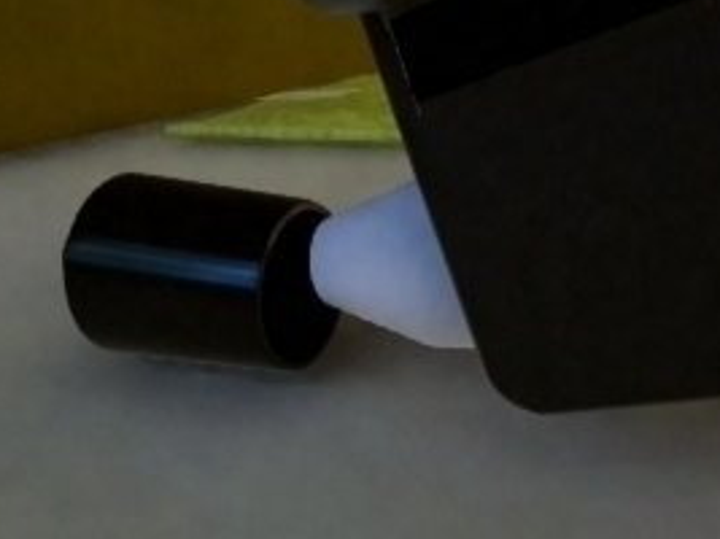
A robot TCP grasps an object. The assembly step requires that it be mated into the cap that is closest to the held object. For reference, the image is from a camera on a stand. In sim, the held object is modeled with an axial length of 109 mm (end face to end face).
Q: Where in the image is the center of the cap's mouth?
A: (304, 286)
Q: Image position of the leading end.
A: (334, 261)
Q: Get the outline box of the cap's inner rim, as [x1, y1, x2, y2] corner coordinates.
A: [260, 209, 342, 363]
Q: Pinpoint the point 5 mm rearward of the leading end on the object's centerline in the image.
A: (383, 260)
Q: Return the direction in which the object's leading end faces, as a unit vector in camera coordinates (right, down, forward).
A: [-0.79, 0.00, 0.62]
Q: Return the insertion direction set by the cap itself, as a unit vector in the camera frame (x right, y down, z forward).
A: [-0.81, -0.11, 0.57]
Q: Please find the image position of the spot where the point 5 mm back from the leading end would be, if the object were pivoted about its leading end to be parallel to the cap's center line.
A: (384, 266)
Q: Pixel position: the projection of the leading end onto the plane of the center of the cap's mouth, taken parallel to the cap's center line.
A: (299, 257)
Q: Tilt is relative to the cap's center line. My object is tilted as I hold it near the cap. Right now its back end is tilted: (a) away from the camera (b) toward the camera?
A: b
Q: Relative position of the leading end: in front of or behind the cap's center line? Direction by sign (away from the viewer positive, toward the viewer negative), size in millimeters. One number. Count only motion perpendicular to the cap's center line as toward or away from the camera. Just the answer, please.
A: -1.7
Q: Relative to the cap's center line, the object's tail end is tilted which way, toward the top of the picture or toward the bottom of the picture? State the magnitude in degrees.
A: up, 6 deg
